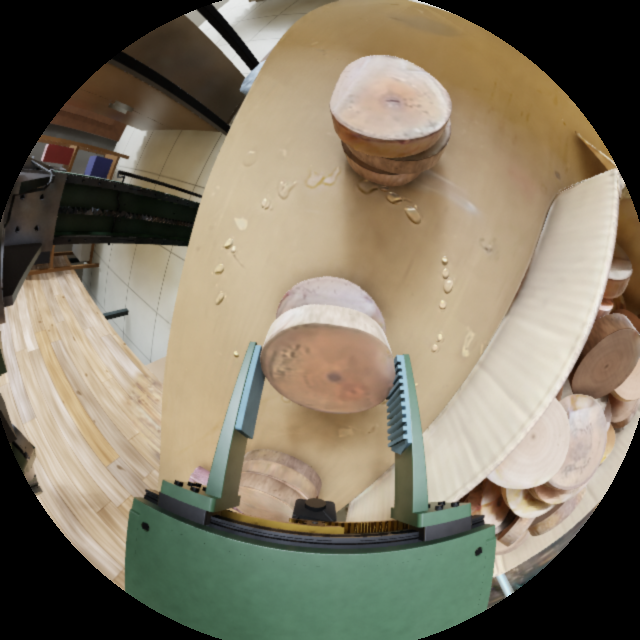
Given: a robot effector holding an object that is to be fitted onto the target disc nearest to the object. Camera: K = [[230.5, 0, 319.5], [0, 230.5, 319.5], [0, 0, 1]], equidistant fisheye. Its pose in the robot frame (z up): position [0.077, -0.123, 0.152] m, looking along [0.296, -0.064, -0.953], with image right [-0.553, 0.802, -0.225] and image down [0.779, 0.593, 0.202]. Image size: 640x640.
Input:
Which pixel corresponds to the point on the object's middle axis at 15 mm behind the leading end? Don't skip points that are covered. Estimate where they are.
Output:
(326, 373)
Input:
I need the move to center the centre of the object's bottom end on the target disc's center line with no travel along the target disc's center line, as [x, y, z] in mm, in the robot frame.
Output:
[-7.2, -8.2, 0.0]
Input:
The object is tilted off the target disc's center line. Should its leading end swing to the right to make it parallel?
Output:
yes
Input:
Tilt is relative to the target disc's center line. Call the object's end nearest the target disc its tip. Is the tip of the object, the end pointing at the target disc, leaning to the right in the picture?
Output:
No
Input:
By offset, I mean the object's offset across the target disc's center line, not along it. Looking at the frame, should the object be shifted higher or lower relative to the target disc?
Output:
Higher
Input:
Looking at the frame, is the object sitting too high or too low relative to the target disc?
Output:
Too low
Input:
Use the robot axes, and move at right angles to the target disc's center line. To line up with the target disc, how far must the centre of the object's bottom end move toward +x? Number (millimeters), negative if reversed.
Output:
-7
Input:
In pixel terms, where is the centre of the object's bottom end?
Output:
(328, 355)
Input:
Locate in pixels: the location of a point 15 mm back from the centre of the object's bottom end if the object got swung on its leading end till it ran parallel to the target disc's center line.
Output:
(322, 365)
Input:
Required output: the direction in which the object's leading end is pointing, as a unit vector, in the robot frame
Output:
[-0.18, -0.27, -0.95]
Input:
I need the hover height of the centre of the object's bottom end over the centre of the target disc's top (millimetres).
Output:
12 mm
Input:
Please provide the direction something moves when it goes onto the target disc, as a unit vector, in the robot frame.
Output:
[0.00, 0.00, -1.00]
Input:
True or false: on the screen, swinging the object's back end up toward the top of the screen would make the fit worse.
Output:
False
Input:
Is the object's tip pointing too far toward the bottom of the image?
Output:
No
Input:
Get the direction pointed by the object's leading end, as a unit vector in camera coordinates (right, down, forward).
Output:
[0.09, -0.49, 0.87]
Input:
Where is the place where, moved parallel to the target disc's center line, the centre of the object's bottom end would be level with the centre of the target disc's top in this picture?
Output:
(331, 349)
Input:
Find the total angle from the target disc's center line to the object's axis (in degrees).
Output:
19 degrees
